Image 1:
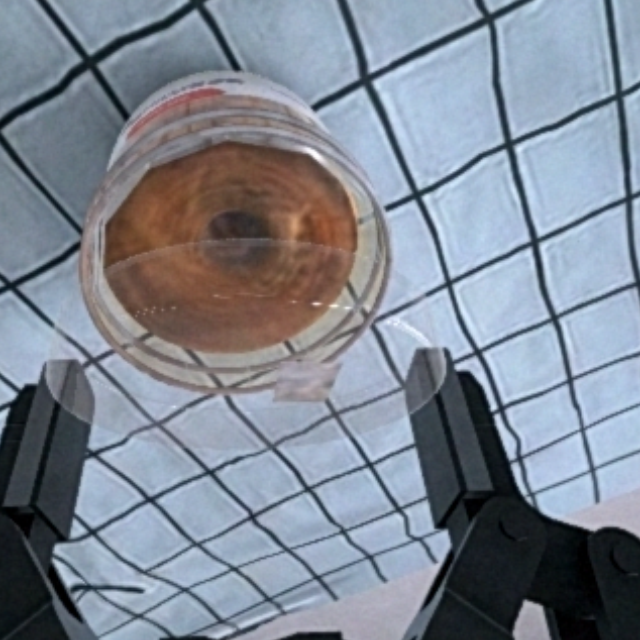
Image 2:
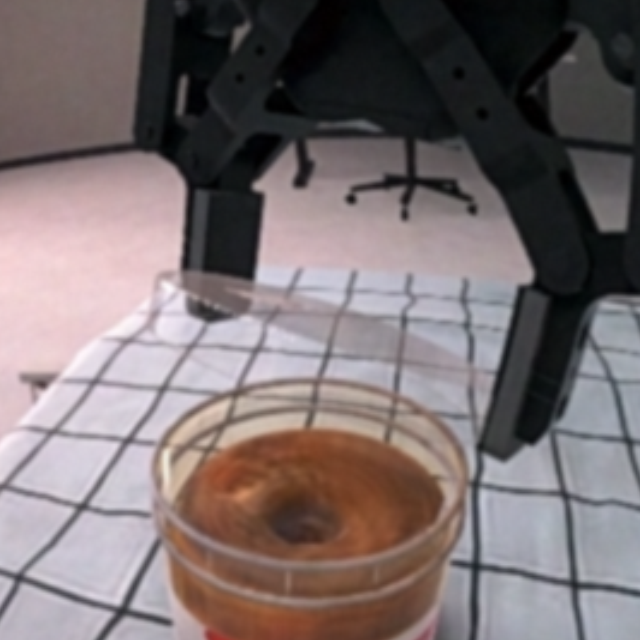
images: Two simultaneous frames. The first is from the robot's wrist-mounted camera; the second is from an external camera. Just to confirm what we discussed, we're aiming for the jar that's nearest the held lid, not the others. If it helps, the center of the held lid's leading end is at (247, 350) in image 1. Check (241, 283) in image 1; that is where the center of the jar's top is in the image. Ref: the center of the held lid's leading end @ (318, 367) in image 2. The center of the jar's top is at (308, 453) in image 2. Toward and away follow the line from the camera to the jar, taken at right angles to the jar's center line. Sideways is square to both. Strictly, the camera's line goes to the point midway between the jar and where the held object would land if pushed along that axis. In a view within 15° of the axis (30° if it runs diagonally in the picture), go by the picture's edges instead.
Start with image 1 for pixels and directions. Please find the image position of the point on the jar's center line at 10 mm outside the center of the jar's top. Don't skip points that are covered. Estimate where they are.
(245, 305)
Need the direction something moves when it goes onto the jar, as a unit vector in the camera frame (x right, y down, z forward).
[-0.12, -0.58, 0.81]
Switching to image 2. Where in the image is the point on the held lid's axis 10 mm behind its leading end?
(330, 327)
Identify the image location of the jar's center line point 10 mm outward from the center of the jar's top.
(308, 419)
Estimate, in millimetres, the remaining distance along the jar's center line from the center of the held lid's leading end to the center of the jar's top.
23.0 mm
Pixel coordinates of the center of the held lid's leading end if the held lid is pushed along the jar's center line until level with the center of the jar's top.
(319, 448)
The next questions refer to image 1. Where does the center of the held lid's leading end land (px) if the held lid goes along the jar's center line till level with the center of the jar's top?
(239, 295)
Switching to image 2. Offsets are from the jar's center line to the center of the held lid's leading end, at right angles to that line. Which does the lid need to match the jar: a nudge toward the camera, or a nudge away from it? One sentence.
It needs a nudge toward the camera.
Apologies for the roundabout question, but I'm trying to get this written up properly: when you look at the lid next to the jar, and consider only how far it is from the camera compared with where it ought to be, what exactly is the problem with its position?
It's too far from the camera
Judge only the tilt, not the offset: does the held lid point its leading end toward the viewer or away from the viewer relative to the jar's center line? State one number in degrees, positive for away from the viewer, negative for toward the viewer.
-16
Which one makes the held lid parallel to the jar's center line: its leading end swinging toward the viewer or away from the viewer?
Away
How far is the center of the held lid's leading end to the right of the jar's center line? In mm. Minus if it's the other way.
2.9
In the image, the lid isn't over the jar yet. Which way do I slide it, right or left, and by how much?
Left, 2.9 mm
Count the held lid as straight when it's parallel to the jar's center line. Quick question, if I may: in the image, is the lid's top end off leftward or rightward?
It is off 19° rightward.
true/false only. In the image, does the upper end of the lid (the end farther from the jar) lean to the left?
false
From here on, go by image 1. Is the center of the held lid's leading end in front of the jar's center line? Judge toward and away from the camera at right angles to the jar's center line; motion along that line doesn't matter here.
No
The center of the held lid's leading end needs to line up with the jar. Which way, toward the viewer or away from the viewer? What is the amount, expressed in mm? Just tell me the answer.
Toward, 3.5 mm
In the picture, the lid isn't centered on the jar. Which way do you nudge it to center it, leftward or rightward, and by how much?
Rightward, 1.2 mm
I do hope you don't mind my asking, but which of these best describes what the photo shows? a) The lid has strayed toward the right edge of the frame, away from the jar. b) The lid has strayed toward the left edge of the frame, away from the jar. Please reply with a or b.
b
